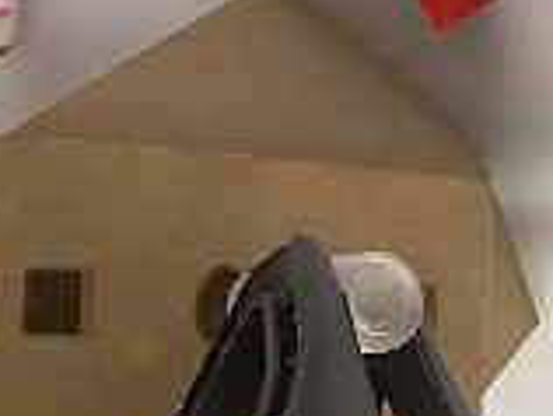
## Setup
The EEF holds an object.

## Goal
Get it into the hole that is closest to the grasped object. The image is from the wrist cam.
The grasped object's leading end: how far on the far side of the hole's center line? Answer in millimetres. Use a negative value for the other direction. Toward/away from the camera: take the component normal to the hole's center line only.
-1.6

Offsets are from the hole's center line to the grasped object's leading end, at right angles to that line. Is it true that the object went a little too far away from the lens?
No

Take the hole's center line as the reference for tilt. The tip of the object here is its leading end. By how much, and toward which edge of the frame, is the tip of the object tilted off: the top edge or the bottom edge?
2.8° toward the bottom edge

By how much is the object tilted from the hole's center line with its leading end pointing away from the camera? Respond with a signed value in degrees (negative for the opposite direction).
-10.7

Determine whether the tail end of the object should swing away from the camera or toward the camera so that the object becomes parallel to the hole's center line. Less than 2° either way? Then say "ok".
toward

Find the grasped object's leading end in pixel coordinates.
(264, 310)

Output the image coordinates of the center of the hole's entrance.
(241, 309)

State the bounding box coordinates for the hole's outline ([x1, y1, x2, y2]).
[193, 260, 288, 358]

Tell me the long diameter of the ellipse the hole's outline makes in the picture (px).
98

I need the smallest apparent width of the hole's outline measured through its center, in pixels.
94

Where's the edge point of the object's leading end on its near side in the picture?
(226, 308)

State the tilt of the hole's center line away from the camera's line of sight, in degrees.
16.2

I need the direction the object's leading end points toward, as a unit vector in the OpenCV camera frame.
[-0.54, 0.05, 0.84]

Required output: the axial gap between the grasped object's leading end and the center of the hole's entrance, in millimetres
20.2

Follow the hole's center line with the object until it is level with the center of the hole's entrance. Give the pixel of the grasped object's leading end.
(233, 309)
